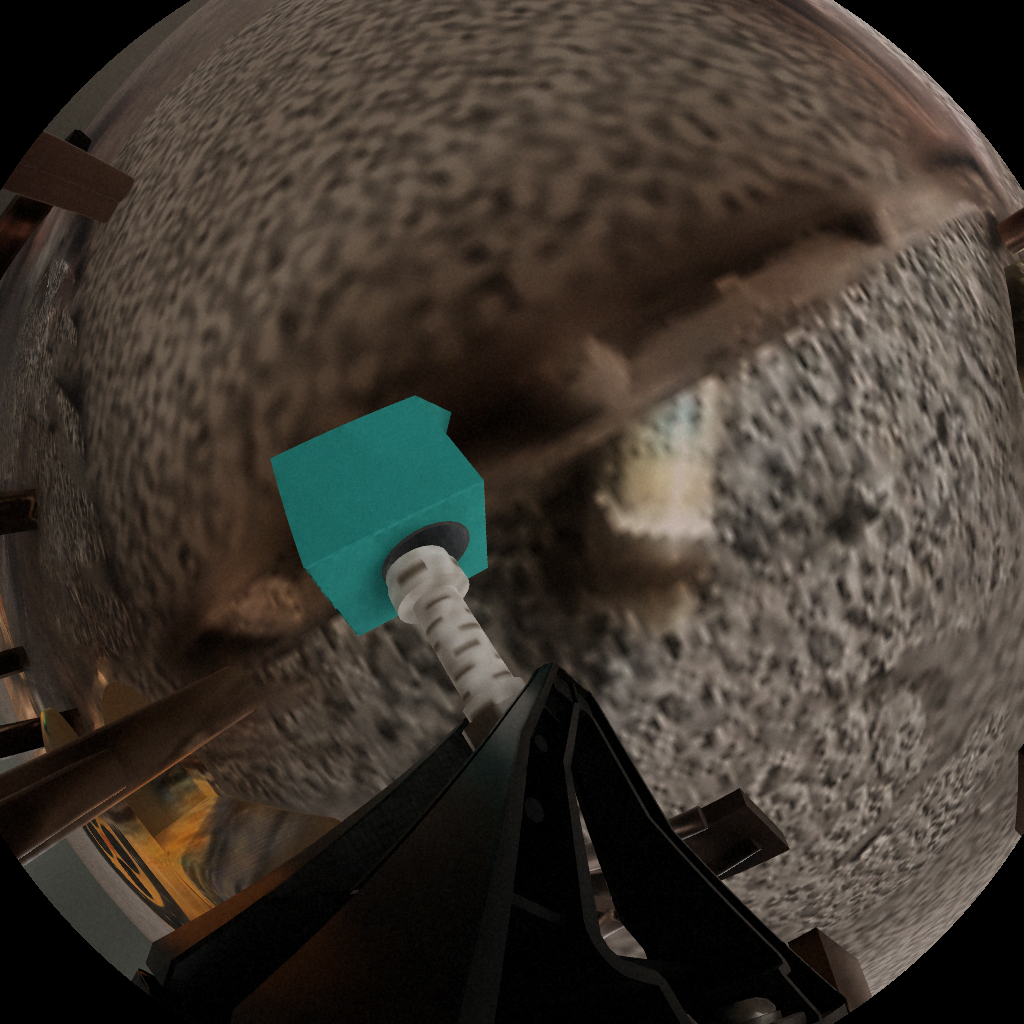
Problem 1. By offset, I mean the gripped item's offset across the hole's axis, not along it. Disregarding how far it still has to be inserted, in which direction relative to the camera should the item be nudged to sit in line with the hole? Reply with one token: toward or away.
away

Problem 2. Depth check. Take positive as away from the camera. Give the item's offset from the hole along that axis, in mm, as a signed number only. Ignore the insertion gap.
-5.1

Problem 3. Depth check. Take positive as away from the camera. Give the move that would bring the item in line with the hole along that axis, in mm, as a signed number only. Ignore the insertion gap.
+5.1

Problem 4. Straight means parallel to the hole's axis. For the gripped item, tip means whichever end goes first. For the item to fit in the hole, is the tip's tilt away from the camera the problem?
Yes

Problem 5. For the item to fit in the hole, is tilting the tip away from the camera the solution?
No

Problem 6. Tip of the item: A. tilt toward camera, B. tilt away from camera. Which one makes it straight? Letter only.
A

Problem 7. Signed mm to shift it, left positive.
-3.8 mm

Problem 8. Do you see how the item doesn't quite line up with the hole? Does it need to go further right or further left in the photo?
It needs to go further right.
